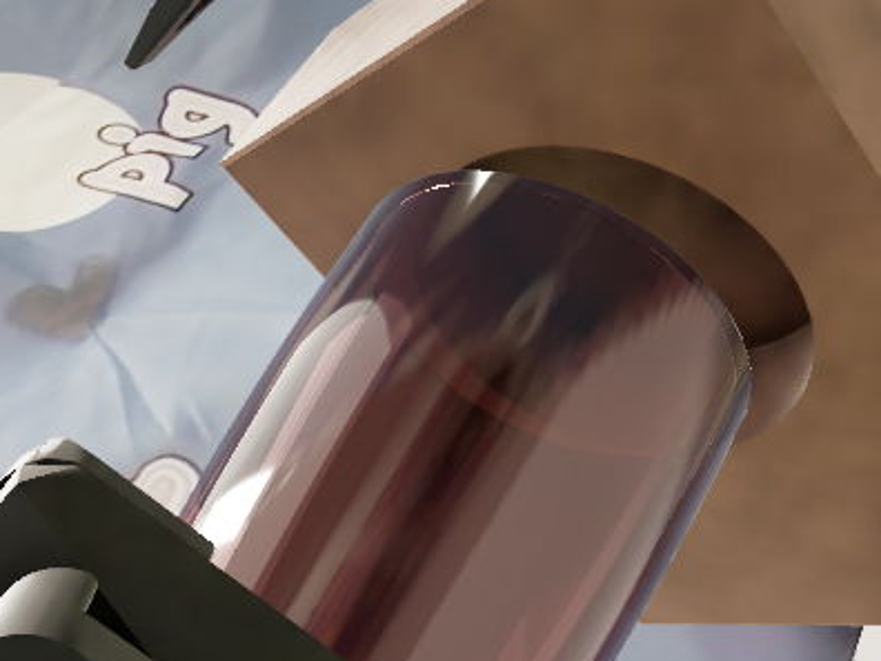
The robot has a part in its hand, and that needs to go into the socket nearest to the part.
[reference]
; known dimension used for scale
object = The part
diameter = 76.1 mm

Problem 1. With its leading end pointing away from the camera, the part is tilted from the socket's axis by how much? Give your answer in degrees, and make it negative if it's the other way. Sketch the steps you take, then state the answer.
If it were straight, the part would be seen about 51° from end-on
It's seen about 55° from end-on
Its tail end leans 55 - 51 = 4° away from the camera, so its leading end points towards the camera
So: -4
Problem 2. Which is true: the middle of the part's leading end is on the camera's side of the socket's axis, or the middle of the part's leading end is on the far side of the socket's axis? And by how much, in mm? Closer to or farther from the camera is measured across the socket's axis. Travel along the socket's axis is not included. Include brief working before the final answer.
Leading end at (541, 331), socket at (596, 315)
Gap along the axis ≈ 12.5 mm
Pushed straight in, it lands at (567, 286)
Its miss has a component of 13.4 px towards the camera
Scale that way ≈ 3.51 px/mm
Offset = 13.4 / 3.51 = 3.8 mm
So: Camera's side, 3.8 mm
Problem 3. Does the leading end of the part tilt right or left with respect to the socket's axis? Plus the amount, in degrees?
Right, 1°
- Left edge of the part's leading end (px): (363, 236)
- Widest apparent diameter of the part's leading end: 424 px
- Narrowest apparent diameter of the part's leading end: 244 px
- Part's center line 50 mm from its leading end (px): (412, 549)
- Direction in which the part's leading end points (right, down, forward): [0.51, -0.75, 0.41]
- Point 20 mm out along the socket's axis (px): (556, 390)
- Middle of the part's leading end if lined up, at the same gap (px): (571, 361)
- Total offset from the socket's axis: 8.4 mm
